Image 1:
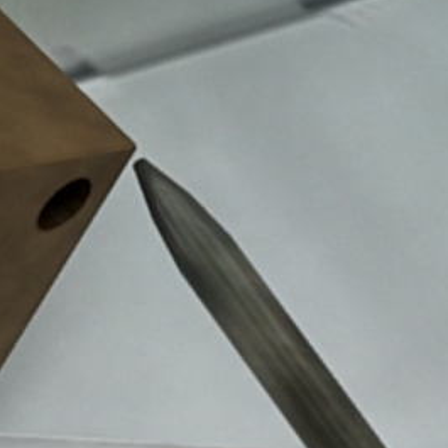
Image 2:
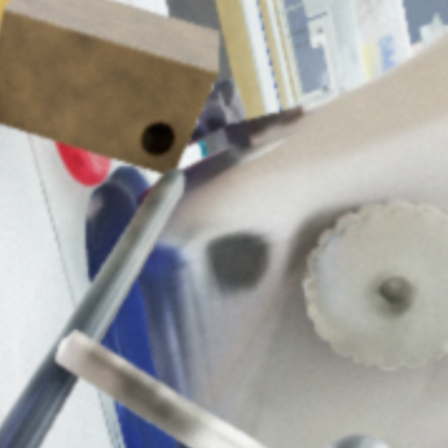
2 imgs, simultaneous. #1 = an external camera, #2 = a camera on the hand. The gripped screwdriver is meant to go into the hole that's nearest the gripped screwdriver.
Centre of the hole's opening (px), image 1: (64, 204)
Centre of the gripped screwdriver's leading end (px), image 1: (137, 160)
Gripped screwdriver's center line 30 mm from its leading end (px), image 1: (305, 398)
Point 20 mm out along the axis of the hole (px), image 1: (194, 338)
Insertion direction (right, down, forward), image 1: [-0.68, -0.67, 0.29]
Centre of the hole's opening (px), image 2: (157, 139)
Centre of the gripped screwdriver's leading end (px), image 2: (178, 171)
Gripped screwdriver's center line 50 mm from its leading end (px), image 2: (129, 245)
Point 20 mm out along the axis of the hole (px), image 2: (153, 171)
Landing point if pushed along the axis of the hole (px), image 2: (178, 168)
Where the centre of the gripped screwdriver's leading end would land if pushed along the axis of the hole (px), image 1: (124, 147)
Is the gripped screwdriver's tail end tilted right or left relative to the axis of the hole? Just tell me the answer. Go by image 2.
Left
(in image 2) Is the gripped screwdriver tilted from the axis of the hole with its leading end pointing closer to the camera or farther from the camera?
Farther
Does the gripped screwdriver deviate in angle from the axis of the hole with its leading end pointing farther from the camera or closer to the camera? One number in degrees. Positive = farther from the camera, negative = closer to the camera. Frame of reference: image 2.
+4
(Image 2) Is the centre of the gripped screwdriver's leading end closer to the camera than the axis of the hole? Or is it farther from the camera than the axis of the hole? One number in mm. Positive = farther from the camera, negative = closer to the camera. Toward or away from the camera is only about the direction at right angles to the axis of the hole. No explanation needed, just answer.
+6.5
